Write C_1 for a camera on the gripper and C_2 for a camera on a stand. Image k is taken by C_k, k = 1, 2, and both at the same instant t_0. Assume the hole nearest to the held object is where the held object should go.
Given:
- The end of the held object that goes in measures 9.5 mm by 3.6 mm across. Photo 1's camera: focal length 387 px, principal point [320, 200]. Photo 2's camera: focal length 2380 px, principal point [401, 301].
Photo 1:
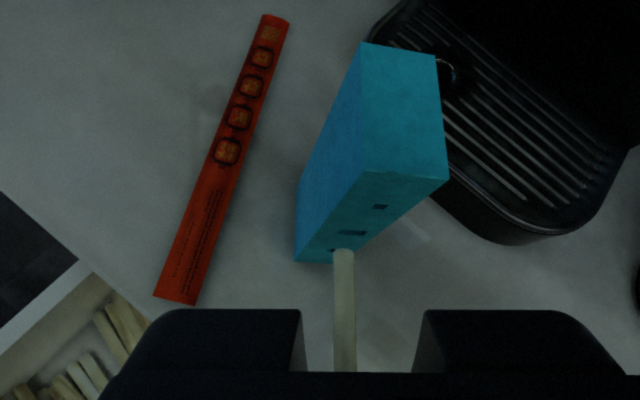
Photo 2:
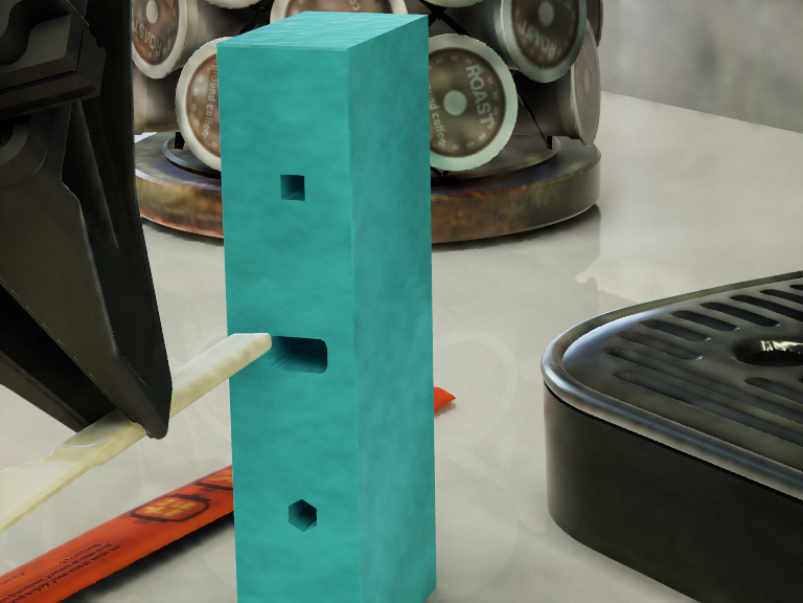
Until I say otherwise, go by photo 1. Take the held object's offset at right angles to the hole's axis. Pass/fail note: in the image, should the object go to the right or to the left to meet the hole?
To the right

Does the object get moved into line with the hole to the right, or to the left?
right

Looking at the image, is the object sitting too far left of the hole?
Yes

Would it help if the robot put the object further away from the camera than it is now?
Yes

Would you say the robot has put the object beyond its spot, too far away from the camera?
No

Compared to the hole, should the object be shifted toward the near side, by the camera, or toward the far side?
Toward the far side, 6.8 mm.
